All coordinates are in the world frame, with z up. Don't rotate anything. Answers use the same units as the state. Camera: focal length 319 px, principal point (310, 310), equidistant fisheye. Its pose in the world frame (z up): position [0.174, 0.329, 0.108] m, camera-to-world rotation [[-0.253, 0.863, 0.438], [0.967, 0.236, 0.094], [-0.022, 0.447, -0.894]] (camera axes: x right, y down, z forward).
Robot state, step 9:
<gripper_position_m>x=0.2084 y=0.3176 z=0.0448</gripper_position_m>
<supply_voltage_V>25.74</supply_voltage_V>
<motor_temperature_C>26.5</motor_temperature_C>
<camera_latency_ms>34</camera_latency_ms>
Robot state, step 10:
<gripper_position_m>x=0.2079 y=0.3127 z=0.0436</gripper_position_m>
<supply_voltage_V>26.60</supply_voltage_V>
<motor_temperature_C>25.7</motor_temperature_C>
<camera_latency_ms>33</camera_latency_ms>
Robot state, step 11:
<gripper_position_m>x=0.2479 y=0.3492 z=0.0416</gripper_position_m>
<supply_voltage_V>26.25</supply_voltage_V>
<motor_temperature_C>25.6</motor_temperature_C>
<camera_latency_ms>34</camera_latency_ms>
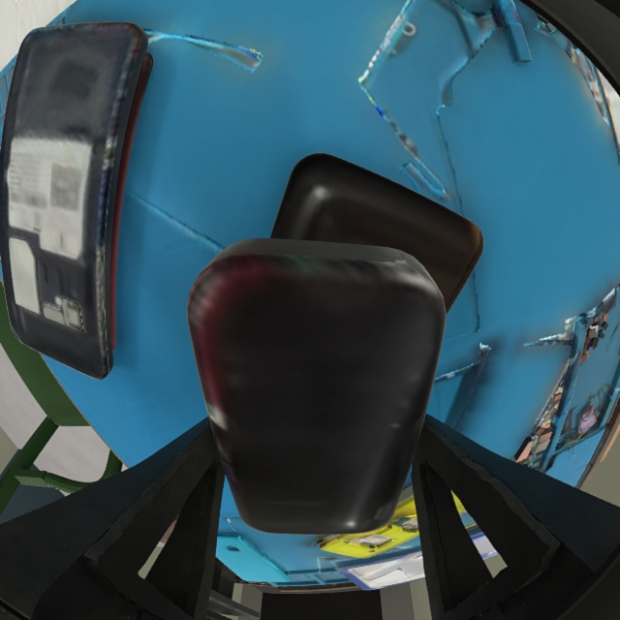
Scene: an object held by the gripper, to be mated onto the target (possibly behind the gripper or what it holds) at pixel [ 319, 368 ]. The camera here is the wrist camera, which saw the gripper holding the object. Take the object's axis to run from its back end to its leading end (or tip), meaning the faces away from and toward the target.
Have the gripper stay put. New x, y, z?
x=0.2479 y=0.3492 z=0.0416
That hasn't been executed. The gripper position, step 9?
x=0.2084 y=0.3176 z=0.0448
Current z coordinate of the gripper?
0.0416 m
